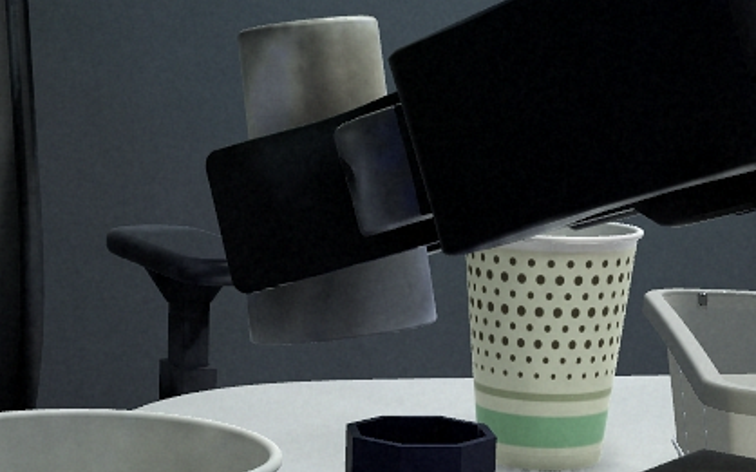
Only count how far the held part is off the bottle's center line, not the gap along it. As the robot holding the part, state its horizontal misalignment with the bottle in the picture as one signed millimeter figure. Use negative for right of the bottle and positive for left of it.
+12.2 mm
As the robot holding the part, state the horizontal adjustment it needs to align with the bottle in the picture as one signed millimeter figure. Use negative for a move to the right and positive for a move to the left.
-12.2 mm
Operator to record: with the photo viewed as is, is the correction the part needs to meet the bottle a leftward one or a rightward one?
Rightward
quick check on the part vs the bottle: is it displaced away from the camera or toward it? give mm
away from the camera, 7.5 mm
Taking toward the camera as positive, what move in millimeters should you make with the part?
7.5 mm
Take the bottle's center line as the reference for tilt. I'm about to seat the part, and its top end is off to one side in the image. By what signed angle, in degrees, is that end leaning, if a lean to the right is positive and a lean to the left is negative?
-9°
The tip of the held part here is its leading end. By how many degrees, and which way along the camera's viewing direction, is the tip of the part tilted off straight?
4° toward the camera
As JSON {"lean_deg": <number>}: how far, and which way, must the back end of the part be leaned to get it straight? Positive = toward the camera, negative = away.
{"lean_deg": 4}
